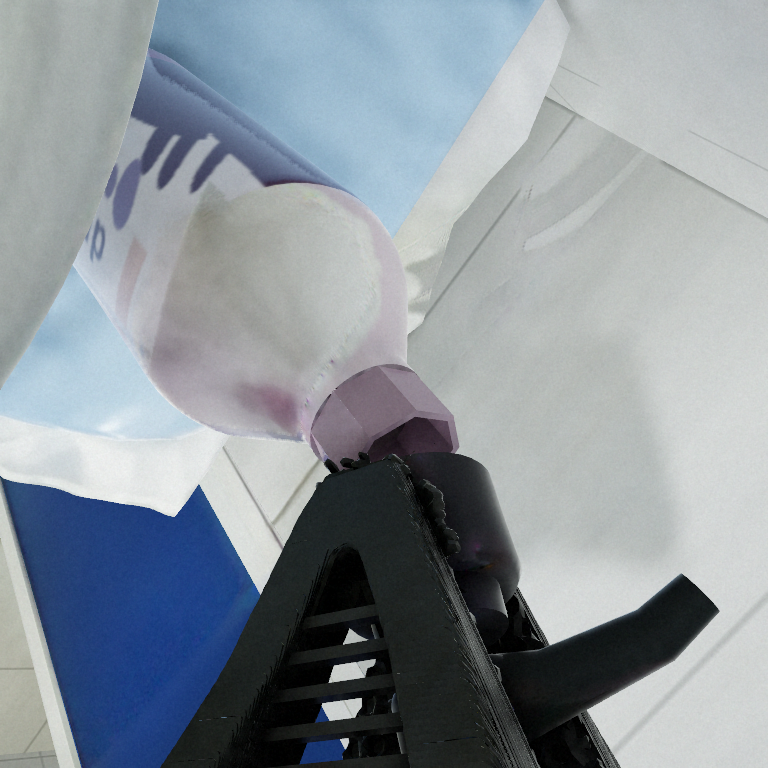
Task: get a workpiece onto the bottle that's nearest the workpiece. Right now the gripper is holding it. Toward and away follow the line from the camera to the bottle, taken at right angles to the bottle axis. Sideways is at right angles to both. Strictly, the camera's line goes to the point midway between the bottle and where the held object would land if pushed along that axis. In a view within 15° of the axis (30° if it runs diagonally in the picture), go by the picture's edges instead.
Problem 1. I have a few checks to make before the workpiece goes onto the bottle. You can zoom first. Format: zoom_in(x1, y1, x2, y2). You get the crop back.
zoom_in(260, 330, 630, 700)
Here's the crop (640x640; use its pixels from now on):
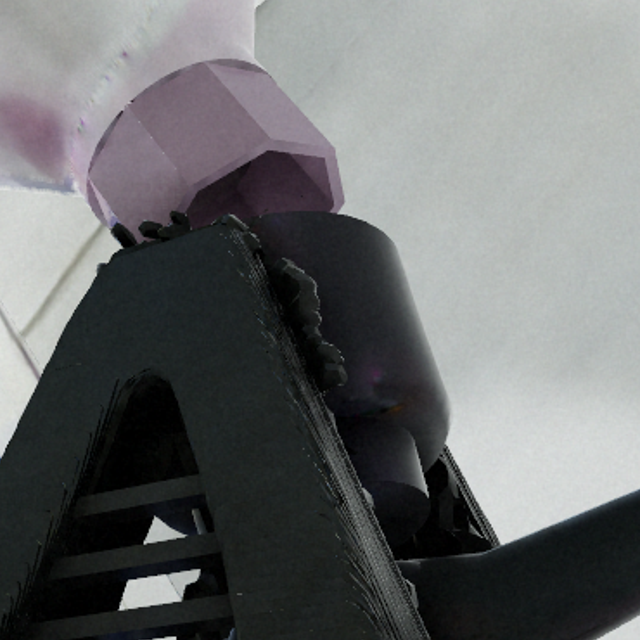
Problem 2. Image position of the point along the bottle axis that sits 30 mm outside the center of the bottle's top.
(412, 433)
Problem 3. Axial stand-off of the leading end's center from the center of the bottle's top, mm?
11.2 mm
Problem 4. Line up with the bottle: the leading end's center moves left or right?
right
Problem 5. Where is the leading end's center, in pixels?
(253, 303)
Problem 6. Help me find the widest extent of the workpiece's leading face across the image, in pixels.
307 px
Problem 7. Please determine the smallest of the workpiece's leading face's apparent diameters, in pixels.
157 px
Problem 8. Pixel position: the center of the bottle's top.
(250, 229)
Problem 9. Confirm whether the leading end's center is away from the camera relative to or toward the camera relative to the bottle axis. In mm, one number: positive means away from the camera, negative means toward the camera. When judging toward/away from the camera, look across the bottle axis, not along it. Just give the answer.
-5.5
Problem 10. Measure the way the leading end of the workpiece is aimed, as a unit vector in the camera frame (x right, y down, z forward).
[-0.22, -0.74, 0.63]
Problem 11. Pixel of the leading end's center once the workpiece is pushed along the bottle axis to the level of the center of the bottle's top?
(198, 231)
